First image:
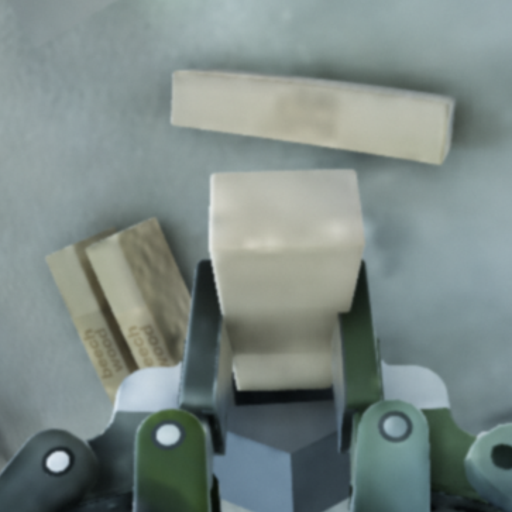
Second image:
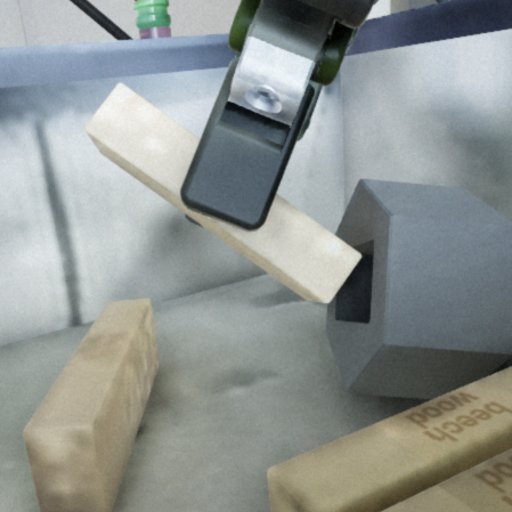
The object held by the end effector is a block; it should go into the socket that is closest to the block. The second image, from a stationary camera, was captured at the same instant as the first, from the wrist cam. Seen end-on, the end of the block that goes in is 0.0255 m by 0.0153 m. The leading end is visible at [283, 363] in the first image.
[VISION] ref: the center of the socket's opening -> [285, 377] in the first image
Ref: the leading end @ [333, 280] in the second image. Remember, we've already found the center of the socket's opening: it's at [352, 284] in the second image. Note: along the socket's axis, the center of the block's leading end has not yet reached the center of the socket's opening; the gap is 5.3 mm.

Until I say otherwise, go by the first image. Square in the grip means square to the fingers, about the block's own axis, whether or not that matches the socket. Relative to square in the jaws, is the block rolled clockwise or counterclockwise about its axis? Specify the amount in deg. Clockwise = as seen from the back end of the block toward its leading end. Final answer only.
1° counterclockwise
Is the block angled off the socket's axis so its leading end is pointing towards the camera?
no
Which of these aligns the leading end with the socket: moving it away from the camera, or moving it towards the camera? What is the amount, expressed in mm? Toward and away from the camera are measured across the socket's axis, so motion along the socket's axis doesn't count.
0.4 mm away
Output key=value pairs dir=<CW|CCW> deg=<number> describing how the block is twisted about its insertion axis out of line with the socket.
dir=CW deg=2
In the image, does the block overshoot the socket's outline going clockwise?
Yes.
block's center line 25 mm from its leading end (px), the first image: [281, 328]
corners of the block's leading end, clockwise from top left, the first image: [236, 339], [328, 336], [331, 389], [236, 391]
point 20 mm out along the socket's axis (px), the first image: [282, 318]
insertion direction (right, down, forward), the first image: [0.07, 0.89, 0.44]
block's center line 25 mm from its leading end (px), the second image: [258, 225]
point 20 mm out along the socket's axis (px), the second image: [279, 277]
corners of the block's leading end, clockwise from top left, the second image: [337, 260], [364, 255], [329, 304], [307, 302]
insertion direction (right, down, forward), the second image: [1.00, 0.08, 0.04]
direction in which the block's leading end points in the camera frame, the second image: [0.81, 0.59, 0.00]
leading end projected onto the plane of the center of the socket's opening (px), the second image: [353, 282]
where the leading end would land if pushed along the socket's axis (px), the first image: [284, 378]
